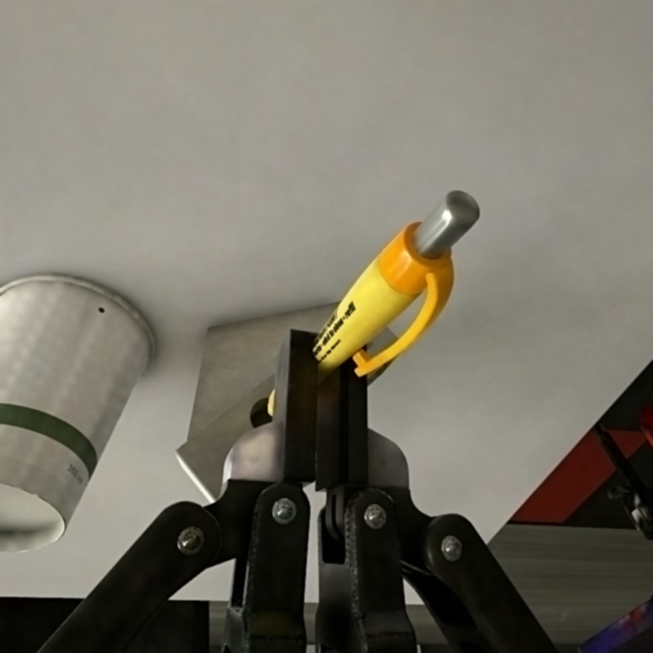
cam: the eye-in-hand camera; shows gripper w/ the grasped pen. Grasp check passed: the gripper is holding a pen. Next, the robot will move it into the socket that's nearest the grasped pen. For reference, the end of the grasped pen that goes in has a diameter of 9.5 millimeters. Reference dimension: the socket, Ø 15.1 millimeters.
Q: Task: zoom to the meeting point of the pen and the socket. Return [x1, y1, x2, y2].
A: [220, 360, 320, 460]
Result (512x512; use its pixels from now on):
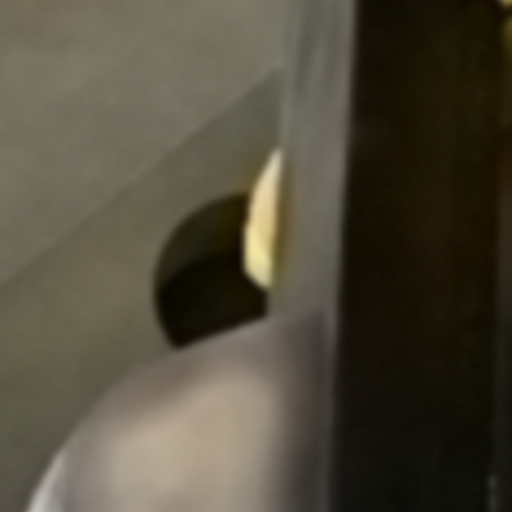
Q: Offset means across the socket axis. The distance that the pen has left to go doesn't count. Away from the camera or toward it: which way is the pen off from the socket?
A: away
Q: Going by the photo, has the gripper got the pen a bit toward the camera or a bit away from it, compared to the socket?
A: A bit away from the camera, 2.0 mm.
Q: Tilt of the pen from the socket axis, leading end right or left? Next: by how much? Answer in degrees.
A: Can't tell exactly from this view: somewhere between 31 degrees left and 0 degrees. A closer look or another angle would help.
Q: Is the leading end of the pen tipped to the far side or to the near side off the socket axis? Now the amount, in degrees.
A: Unclear from this view: somewhere between 18 degrees to the near side and 13 degrees to the far side. A closer look or another angle would help.
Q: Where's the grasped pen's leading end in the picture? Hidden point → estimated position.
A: (273, 262)
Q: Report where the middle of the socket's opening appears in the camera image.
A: (253, 287)
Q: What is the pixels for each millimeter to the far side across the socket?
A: 12.8
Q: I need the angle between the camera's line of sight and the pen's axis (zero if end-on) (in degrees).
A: 16
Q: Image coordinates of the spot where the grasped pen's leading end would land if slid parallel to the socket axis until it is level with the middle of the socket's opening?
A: (271, 266)
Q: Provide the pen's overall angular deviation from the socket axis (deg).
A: 7
